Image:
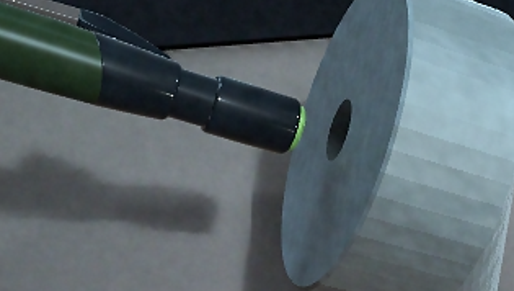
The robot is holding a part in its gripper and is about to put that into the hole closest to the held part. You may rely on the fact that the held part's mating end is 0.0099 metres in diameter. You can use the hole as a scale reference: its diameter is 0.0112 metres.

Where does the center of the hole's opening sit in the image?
[338, 130]
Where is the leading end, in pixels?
[300, 130]
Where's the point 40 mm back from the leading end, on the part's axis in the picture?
[61, 59]
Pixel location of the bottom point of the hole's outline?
[329, 161]
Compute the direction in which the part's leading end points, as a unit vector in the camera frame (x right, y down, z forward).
[0.90, 0.25, 0.36]
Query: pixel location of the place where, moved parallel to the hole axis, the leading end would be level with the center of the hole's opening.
[337, 141]
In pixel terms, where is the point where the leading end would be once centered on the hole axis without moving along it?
[301, 118]
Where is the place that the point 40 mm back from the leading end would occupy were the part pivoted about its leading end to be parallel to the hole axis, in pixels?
[61, 59]
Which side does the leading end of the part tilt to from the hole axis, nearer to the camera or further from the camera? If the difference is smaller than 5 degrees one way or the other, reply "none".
none
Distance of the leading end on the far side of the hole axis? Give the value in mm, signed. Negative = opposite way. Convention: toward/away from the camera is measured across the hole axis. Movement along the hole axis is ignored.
-1.3
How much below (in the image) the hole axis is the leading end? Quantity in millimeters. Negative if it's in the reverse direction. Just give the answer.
1.9
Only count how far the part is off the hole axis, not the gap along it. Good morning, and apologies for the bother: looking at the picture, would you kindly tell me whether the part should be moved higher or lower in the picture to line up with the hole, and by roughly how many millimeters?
Higher, by 1.9 mm
